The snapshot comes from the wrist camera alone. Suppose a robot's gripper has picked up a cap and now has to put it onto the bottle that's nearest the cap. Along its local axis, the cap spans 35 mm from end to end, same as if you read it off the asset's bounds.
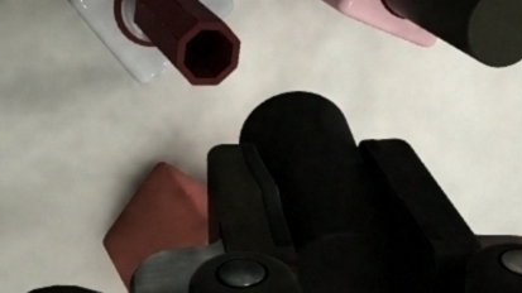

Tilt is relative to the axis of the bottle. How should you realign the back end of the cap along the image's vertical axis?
Tilt it up
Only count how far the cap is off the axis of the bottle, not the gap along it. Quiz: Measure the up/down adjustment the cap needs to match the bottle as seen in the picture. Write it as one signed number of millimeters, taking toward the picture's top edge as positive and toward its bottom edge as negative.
+1.5 mm
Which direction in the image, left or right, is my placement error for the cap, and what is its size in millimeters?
Right, 0.9 mm
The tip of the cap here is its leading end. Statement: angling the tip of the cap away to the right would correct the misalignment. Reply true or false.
false
